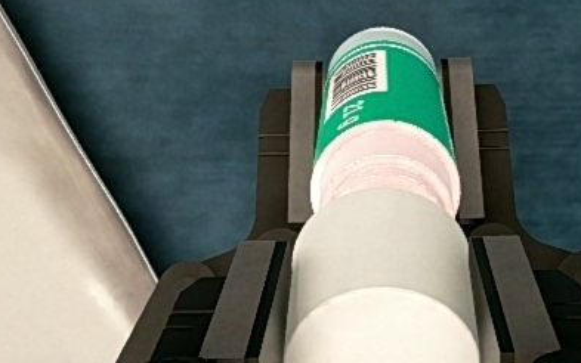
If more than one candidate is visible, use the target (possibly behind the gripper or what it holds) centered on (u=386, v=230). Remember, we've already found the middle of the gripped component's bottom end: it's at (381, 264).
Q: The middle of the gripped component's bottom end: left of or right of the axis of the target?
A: left
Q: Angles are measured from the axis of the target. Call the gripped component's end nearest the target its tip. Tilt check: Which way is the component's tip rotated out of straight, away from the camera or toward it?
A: The tip is rotated 9° toward the camera.
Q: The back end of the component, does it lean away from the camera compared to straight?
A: Yes
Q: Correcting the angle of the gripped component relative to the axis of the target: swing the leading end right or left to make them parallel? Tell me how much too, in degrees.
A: left, 1°
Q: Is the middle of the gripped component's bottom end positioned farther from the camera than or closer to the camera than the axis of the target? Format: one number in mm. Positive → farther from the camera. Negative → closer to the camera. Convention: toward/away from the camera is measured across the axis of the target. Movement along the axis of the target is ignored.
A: -0.3
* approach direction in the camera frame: [-0.02, -0.22, 0.98]
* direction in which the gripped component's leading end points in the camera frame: [-0.01, -0.37, 0.93]
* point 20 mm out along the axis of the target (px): (389, 289)
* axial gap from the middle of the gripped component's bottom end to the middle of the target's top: 12.4 mm
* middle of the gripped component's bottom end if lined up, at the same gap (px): (388, 265)
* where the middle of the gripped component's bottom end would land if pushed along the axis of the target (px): (380, 229)
